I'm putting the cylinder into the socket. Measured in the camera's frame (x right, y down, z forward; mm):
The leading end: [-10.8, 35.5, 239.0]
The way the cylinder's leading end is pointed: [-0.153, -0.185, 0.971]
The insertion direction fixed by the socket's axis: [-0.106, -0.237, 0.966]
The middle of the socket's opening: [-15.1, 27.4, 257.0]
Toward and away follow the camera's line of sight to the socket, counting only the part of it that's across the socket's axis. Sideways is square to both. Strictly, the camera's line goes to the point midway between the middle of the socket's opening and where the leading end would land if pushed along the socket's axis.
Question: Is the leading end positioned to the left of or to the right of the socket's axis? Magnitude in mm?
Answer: 1.8 mm right
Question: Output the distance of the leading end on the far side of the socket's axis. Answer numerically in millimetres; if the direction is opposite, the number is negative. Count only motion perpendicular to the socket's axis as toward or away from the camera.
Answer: 3.9
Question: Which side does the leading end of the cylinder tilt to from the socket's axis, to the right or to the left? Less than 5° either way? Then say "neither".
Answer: neither
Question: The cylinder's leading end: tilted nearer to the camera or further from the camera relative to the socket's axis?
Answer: Further
